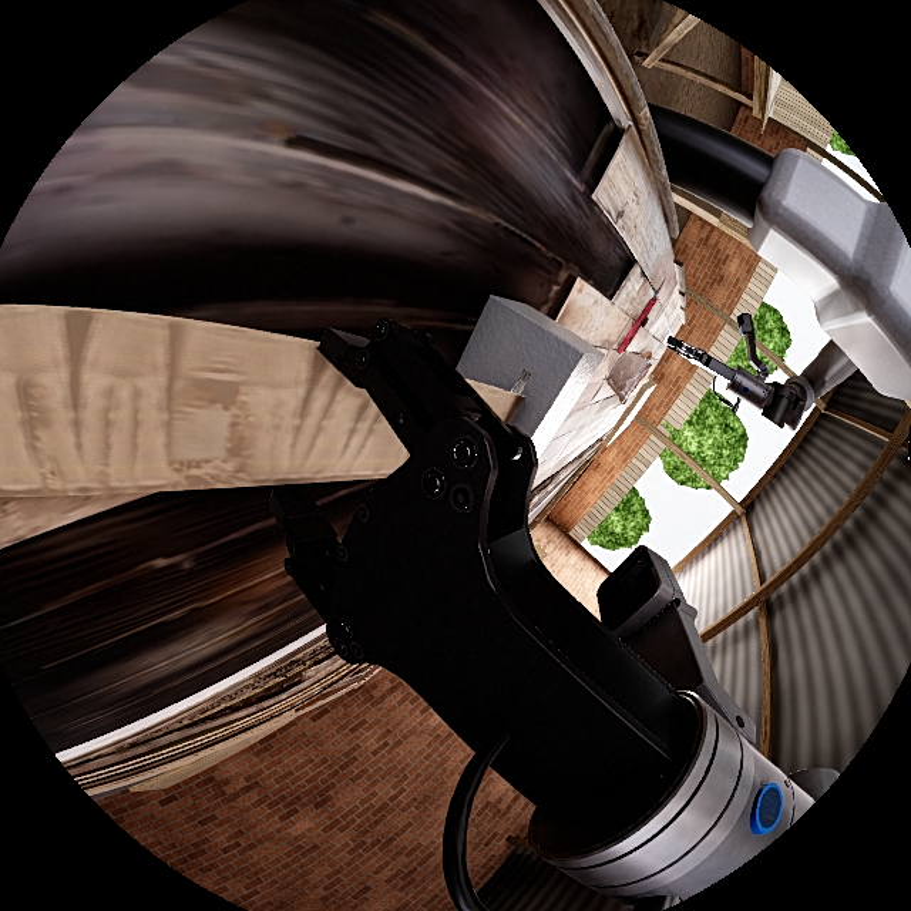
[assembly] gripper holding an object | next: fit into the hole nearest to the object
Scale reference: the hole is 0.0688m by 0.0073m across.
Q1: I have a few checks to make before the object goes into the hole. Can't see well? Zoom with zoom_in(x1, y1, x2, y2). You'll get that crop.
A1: zoom_in(130, 100, 680, 650)
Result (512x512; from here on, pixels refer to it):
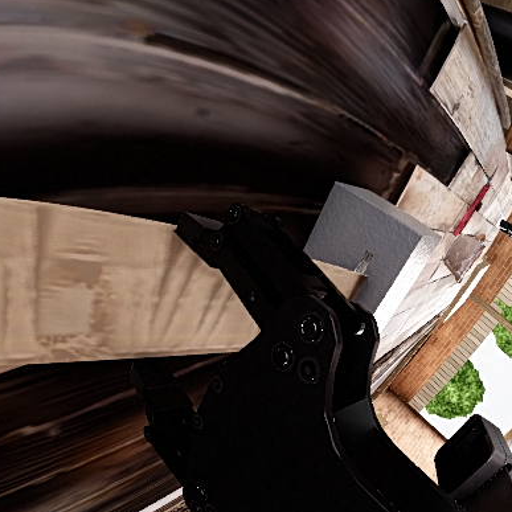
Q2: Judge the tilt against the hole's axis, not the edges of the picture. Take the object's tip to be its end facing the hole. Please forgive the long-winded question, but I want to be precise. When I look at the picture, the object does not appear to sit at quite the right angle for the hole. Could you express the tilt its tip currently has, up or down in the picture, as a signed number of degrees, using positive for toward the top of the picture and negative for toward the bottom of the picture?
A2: -13°
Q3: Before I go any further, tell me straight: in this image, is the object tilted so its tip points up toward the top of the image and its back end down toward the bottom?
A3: No
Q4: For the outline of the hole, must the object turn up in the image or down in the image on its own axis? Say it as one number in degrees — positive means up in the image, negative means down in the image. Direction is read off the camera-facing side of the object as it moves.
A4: -3
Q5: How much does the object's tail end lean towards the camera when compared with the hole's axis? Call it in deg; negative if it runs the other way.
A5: 4
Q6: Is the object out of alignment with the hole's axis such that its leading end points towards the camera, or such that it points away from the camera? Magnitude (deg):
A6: away, 4°
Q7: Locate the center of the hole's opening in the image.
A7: (349, 289)
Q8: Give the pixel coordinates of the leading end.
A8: (345, 311)
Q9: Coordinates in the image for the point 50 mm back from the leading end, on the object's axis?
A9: (305, 308)
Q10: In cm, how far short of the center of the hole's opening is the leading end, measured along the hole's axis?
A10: 1.09 cm
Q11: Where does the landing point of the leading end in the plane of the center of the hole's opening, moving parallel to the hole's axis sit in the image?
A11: (352, 308)
